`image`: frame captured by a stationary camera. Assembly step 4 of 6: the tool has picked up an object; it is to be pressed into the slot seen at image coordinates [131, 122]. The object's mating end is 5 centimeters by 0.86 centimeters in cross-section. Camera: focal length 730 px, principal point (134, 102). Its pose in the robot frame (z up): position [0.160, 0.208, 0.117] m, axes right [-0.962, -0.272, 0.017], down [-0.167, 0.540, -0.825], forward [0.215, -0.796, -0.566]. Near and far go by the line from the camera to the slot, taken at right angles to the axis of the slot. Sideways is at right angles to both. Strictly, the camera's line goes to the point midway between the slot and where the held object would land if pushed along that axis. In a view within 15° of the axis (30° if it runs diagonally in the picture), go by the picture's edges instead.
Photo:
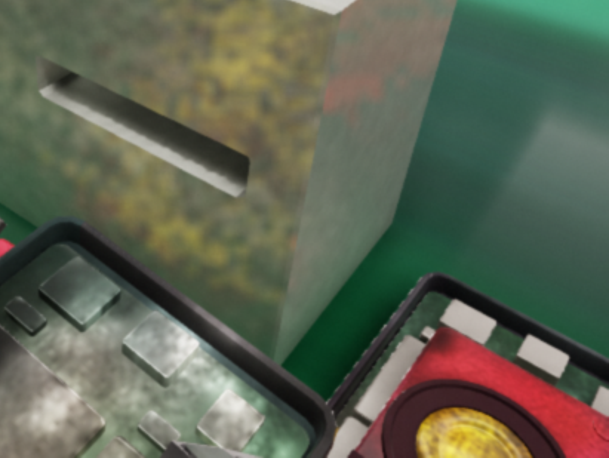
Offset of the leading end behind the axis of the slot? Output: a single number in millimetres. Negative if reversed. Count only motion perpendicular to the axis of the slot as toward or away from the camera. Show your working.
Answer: Leading end at (189, 314), slot at (131, 122)
Gap along the axis ≈ 27.2 mm
Pushed straight in, it lands at (286, 215)
Its miss has a component of 58.7 px toward the viewer
Scale that way ≈ 3.71 px/mm
Offset = 58.7 / 3.71 = 15.8 mm
Answer: -15.8
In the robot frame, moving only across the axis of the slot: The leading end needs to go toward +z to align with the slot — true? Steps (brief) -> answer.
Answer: Move toward the bottom of the picture ≈ -29.8 mm, along [-0.76, 0.34, -0.55]
Move away from the viewer ≈ 15.8 mm, along [0.50, -0.22, -0.84]
z: -29.8 × -0.55 + 15.8 × -0.84 = 3.1 mm
Answer: Yes
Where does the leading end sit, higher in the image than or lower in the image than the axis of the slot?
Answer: Lower
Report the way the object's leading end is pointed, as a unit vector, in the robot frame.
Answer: [-0.42, -0.90, 0.06]
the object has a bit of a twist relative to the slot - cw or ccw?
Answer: cw
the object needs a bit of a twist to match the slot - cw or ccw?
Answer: ccw
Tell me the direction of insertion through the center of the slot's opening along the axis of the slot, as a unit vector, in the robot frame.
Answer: [-0.41, -0.91, 0.00]
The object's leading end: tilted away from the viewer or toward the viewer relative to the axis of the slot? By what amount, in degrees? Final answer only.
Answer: Toward, 3°
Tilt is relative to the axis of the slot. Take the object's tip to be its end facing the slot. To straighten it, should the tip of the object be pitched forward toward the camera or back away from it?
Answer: The tip should be pitched back away from the camera.
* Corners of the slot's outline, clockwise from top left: (35, 53), (250, 157), (244, 202), (38, 94)
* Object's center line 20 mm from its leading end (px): (93, 416)
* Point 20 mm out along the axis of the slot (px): (56, 174)
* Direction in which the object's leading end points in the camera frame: [0.65, -0.47, 0.60]
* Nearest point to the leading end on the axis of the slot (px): (25, 195)
